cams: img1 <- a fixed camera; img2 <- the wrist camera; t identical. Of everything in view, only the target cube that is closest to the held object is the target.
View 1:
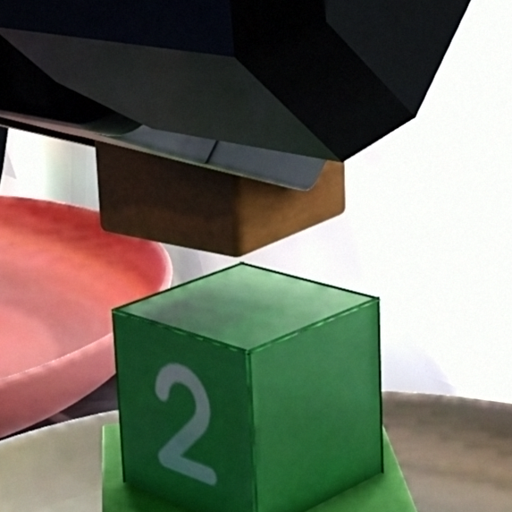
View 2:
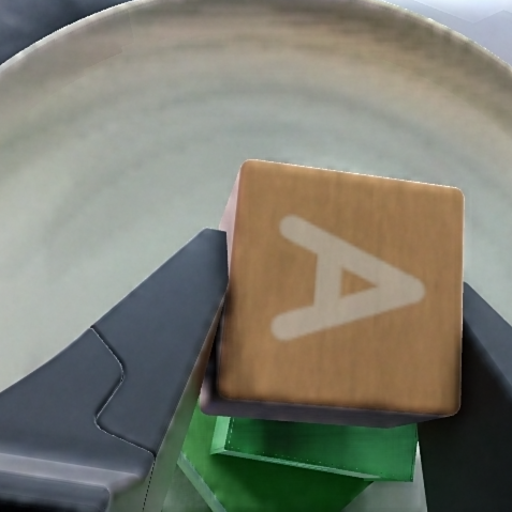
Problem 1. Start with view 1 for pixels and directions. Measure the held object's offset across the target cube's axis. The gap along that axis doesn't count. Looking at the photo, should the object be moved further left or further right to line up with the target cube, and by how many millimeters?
Further right, 2.8 mm
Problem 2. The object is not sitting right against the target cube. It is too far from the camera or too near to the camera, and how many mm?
Too far from the camera, by 8.5 mm.
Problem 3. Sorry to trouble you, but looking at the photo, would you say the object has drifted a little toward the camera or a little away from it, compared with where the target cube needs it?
away
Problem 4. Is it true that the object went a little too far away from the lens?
Yes
